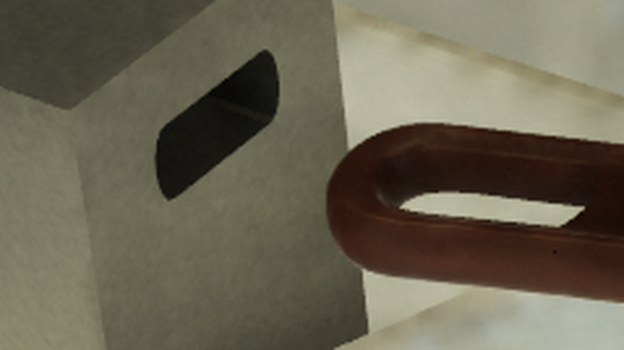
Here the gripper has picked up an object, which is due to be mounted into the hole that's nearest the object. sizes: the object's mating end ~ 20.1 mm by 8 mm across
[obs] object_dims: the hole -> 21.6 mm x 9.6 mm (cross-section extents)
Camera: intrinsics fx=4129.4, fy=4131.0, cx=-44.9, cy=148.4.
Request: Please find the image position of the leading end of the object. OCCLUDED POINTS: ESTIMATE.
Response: [334, 188]

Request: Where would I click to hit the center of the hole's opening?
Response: [218, 124]

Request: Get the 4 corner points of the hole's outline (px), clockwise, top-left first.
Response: [150, 136], [274, 40], [283, 113], [161, 209]

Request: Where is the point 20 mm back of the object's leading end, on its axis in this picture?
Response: [504, 211]

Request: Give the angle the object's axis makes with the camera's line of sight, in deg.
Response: 64

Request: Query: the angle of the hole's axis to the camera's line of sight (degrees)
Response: 55

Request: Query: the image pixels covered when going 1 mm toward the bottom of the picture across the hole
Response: 9.2

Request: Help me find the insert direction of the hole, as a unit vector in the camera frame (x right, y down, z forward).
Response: [-0.74, -0.27, 0.61]

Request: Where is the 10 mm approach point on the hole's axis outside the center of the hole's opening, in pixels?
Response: [290, 149]

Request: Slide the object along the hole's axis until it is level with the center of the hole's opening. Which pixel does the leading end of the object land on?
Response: [231, 152]

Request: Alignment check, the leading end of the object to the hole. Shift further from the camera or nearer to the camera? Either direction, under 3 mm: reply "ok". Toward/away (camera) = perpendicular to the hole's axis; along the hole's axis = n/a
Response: nearer

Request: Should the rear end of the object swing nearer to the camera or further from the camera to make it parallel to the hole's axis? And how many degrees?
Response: 7° nearer

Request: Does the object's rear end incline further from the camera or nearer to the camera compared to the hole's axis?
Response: further

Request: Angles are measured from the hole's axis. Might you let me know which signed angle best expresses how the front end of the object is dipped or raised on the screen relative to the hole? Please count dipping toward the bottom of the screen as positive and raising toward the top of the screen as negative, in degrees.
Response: +11°

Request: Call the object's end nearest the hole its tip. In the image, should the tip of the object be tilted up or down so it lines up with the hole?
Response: up

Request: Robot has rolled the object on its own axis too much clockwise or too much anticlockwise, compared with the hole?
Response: anticlockwise

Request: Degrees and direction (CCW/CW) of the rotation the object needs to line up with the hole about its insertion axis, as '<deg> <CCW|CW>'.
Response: 5 CW
